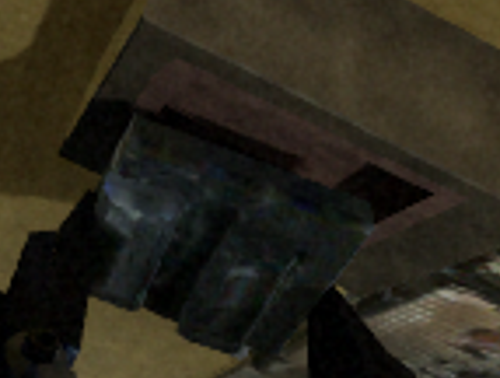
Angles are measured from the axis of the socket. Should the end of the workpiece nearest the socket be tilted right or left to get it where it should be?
right

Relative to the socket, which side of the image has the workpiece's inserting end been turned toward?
Left

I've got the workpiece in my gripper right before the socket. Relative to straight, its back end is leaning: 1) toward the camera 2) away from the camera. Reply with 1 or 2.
1

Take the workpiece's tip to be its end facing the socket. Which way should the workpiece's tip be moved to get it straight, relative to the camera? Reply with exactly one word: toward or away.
toward

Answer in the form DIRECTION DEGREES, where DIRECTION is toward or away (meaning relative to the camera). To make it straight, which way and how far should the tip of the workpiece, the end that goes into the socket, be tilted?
toward 30.0

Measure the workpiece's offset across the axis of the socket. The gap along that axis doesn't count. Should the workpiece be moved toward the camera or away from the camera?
toward the camera

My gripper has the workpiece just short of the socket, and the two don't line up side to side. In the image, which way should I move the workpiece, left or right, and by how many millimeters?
Right, 8.4 mm

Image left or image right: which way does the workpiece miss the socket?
Image left

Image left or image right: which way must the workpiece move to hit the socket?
Image right
